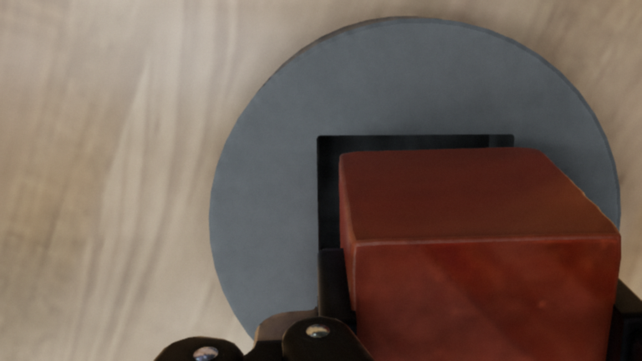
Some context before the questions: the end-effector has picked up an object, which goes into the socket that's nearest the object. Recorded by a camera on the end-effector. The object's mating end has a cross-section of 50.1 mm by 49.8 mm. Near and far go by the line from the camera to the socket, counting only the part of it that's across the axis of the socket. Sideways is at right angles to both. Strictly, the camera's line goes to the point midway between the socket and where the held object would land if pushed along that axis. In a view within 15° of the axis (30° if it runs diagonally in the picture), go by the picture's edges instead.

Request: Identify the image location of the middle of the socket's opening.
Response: (413, 229)
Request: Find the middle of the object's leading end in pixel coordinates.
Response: (435, 238)
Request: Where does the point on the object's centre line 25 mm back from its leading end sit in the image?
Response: (453, 287)
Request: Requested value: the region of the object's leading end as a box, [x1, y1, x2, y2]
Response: [338, 144, 538, 323]
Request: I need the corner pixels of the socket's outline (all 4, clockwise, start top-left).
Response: (316, 135), (515, 133), (505, 317), (319, 318)
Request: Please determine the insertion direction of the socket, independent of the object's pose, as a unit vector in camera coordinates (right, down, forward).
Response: [0.01, -0.25, 0.97]
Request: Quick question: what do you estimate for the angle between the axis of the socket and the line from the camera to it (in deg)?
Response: 19
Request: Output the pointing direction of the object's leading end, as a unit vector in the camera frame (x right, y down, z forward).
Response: [-0.01, -0.36, 0.93]
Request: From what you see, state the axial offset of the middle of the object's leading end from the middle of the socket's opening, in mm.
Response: 4.3
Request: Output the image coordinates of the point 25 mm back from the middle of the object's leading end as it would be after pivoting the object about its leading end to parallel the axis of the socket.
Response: (451, 274)
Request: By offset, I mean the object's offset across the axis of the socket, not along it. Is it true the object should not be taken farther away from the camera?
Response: Yes
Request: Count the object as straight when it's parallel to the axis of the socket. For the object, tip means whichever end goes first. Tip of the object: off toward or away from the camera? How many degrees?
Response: Toward, 7°
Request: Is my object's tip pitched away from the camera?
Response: No.
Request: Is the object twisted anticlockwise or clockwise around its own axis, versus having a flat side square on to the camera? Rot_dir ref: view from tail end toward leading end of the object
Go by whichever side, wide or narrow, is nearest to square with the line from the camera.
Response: Clockwise
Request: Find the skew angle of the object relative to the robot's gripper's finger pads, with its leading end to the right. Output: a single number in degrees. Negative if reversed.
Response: 0
